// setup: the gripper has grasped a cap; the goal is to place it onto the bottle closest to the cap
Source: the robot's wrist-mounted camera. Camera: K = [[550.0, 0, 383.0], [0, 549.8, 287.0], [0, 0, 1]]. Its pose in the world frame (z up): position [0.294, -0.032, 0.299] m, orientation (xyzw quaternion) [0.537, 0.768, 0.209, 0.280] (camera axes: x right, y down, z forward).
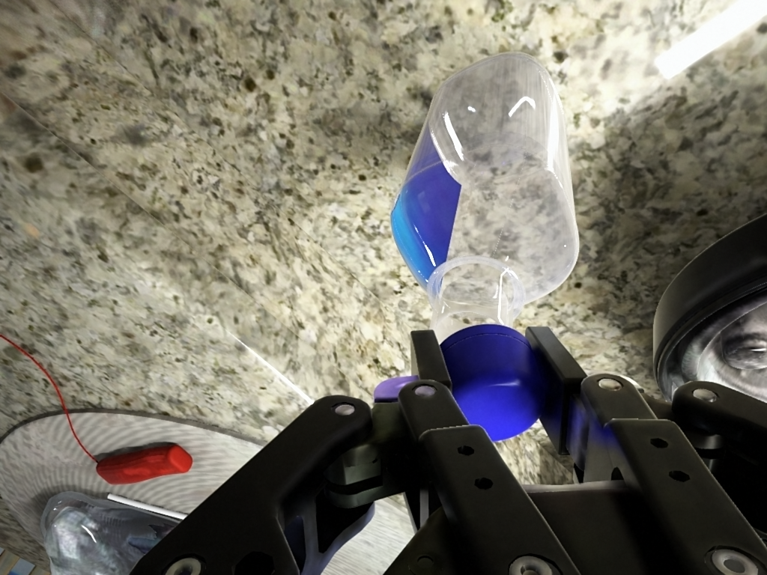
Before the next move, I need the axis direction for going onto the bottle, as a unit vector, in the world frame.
[0.00, 0.00, -1.00]
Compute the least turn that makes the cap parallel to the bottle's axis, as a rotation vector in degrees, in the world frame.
[13, 5, 0]
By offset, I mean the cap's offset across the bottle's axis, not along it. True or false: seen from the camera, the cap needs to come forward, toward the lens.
True
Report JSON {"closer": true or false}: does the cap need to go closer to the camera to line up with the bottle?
{"closer": true}
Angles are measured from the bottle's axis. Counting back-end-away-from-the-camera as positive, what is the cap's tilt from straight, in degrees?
-2 degrees
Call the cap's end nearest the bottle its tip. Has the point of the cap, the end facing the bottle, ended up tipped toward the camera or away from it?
Away from it
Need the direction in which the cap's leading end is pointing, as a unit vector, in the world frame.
[0.09, -0.22, -0.97]
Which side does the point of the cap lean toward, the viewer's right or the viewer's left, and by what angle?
The viewer's left, 14°
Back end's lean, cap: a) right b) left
a
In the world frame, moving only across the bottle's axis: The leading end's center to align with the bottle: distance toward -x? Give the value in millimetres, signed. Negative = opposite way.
1.0
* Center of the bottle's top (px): (469, 338)
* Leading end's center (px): (481, 361)
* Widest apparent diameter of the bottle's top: 83 px
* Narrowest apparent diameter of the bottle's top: 59 px
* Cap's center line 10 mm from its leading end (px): (487, 386)
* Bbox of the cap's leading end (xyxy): [431, 323, 532, 394]
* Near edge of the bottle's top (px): (472, 307)
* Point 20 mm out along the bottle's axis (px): (463, 389)
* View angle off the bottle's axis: 44°
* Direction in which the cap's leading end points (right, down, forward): [-0.03, -0.61, 0.79]
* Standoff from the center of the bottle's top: 6.2 mm
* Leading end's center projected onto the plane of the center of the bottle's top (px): (483, 346)
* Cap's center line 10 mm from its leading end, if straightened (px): (479, 386)
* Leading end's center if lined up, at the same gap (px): (467, 353)
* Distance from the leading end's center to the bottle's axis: 4.9 mm
